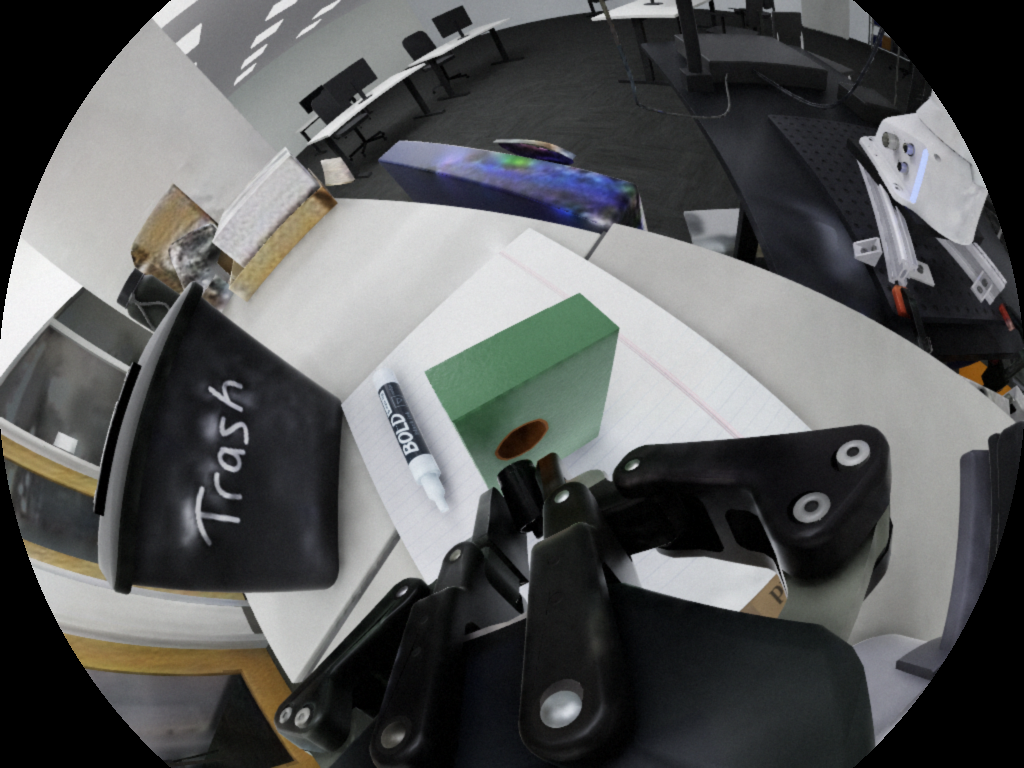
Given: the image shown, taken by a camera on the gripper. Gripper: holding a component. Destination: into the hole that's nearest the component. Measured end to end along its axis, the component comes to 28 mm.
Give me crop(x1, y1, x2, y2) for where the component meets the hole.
crop(410, 370, 590, 550)
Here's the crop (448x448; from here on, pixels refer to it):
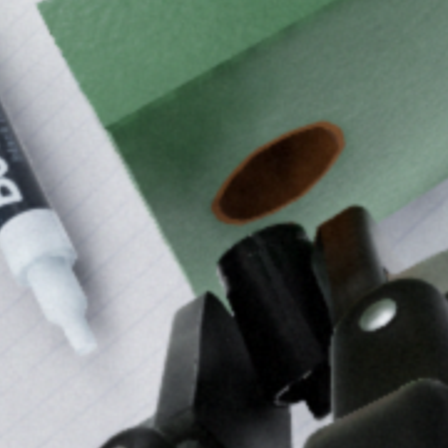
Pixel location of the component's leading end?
[259, 248]
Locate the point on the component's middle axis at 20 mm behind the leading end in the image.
[319, 361]
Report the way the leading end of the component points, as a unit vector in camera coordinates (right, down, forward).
[-0.42, -0.71, 0.56]
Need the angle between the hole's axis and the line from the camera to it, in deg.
66°
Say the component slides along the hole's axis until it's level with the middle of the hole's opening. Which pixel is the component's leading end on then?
[231, 205]
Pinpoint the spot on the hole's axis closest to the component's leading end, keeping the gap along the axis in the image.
[309, 217]
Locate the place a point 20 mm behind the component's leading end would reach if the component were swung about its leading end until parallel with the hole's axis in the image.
[330, 355]
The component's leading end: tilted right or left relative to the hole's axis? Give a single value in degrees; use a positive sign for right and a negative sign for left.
5
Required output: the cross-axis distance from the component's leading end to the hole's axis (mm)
9.0 mm
